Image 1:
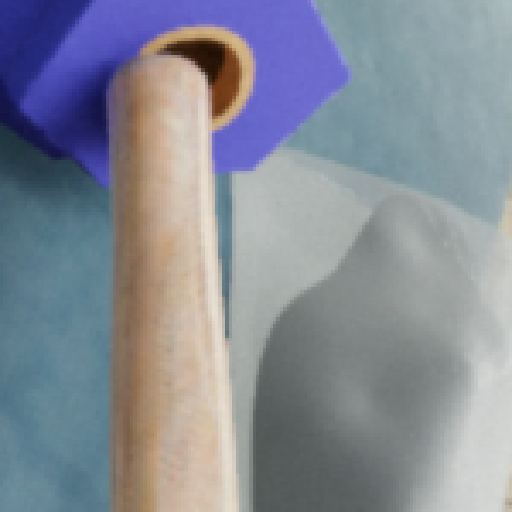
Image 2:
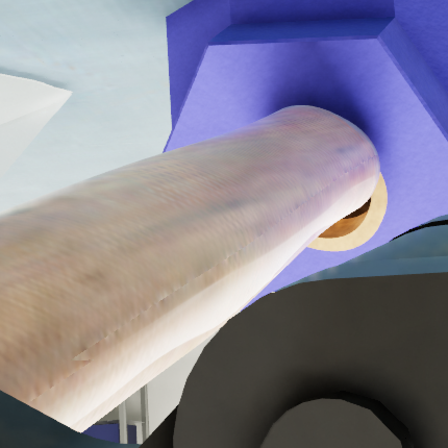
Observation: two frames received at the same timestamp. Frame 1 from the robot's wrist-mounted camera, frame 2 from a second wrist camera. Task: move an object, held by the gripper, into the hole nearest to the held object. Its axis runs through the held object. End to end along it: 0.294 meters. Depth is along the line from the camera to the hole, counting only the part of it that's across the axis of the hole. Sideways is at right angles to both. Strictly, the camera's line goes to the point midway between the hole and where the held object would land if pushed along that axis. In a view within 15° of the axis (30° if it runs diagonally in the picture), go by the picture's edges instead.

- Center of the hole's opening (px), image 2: (307, 185)
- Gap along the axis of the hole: 2 mm
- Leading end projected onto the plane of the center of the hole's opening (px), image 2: (321, 155)
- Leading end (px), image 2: (318, 159)

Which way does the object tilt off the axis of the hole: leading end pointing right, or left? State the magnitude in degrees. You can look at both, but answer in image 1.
14° right

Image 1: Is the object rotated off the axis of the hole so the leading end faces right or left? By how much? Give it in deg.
14° right

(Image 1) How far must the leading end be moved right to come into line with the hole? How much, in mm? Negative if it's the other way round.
7

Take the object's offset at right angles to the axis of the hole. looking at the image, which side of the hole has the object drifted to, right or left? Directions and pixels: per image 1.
left
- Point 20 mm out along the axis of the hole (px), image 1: (218, 134)
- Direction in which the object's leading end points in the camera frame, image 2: [0.21, -0.11, 0.97]
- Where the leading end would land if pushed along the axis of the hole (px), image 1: (155, 88)
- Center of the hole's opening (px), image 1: (190, 84)

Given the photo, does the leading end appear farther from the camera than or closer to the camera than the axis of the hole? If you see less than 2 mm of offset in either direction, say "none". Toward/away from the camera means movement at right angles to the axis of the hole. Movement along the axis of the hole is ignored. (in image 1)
Closer

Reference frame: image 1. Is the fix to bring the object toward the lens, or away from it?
Away from the lens, 3 mm.
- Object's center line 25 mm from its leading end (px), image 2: (294, 173)
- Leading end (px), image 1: (157, 93)
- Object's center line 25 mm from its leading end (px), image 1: (160, 161)
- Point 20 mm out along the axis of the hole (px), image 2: (281, 219)
